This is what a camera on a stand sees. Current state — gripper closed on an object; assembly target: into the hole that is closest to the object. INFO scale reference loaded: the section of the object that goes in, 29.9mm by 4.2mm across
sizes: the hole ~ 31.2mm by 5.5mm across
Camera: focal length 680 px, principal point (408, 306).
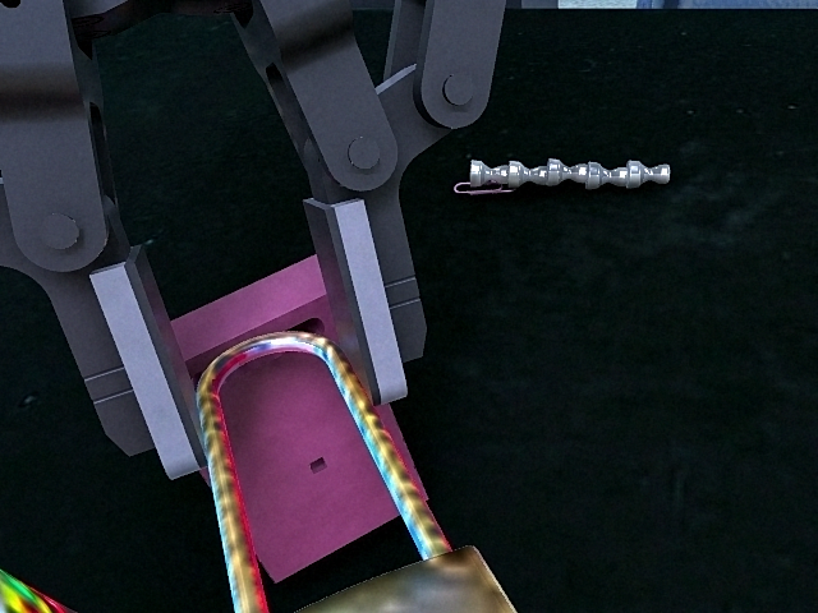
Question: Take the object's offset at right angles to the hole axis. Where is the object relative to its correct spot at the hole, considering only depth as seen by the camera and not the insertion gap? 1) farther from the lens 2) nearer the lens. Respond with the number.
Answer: 2
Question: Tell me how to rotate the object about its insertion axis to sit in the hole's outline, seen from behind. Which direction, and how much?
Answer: Counterclockwise, 10 degrees
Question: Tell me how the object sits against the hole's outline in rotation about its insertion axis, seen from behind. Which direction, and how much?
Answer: Clockwise, 10 degrees
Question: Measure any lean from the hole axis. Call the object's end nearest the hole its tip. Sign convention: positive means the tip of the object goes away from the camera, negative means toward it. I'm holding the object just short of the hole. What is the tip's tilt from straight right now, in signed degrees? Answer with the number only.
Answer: -2
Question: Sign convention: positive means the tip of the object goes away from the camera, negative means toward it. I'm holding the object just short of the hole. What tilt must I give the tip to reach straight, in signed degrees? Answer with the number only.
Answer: 2
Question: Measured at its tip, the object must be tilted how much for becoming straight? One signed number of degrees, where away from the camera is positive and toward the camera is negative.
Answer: +2°
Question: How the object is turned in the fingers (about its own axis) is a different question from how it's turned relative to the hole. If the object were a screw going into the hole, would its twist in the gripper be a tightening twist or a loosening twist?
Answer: It would be a tightening twist of 2 degrees.
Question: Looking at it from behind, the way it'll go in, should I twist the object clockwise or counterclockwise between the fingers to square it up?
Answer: counterclockwise
